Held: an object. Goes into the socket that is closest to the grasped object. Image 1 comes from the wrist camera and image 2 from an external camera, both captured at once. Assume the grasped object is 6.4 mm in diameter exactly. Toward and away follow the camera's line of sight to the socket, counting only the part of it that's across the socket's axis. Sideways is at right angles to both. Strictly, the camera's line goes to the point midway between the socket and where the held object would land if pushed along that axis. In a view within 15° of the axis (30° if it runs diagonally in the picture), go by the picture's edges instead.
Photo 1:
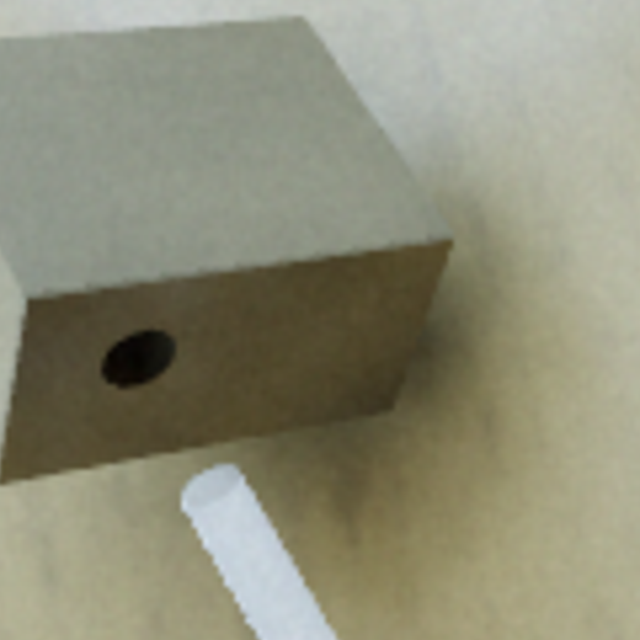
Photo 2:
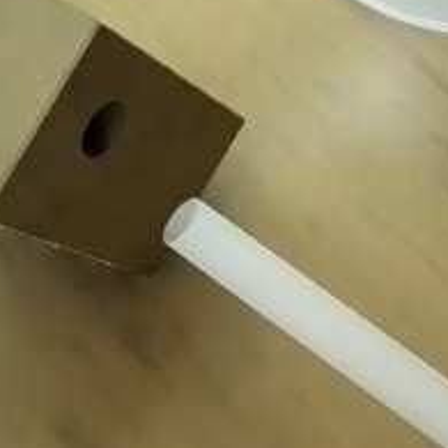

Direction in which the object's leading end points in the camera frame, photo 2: [-0.76, -0.50, 0.43]
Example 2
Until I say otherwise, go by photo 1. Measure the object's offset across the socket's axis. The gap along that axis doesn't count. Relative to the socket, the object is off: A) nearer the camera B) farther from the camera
B
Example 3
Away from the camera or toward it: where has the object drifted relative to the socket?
Away from it
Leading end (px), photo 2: (181, 220)
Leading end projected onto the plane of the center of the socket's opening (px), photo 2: (94, 165)
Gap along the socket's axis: 14.2 mm
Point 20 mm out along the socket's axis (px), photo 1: (219, 504)
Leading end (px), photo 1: (210, 487)
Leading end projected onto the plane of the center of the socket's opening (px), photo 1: (154, 386)
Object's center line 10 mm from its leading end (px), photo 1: (255, 564)
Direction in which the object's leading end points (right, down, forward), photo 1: [-0.49, -0.77, 0.40]
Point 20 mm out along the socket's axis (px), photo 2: (230, 207)
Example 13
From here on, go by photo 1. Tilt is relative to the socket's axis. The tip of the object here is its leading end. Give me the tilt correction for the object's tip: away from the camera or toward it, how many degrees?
Away from the camera, 4°
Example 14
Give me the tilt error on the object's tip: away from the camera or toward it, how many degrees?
Toward the camera, 4°
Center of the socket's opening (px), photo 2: (104, 129)
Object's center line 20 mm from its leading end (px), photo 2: (312, 316)
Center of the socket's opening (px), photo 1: (139, 359)
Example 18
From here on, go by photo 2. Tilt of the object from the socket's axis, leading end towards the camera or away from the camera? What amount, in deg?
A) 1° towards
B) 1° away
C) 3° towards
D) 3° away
C
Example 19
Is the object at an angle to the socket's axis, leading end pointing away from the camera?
No
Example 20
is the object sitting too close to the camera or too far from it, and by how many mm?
too far from the camera, 2.8 mm
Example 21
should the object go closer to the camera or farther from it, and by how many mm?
closer to the camera, 2.8 mm
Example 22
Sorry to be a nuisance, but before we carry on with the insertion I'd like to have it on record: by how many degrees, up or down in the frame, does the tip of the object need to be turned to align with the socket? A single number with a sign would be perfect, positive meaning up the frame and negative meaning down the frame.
-3°
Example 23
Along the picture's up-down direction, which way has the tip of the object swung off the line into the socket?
Upward
